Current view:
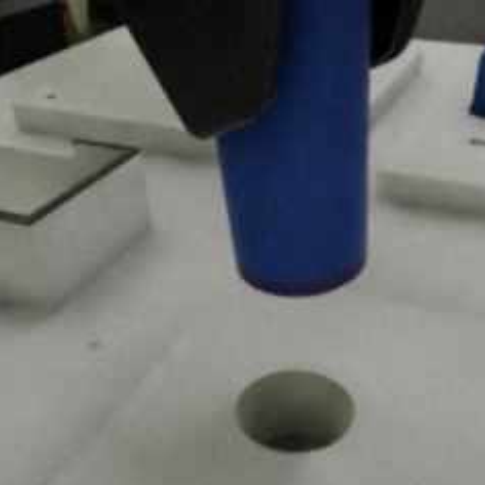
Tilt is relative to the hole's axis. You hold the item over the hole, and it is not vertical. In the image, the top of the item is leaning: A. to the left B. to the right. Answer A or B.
A
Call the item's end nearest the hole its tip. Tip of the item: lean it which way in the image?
Left
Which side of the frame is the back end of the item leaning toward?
Left
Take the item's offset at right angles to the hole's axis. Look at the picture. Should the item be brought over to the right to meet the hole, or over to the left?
left
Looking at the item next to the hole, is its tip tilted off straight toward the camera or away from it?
Its tip is tilted off away from the camera.
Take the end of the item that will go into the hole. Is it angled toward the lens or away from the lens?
Away from the lens
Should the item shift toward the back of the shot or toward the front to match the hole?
Toward the front
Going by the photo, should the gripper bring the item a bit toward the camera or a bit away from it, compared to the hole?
A bit toward the camera, 3.7 mm.
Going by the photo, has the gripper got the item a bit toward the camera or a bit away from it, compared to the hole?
A bit away from the camera, 3.7 mm.
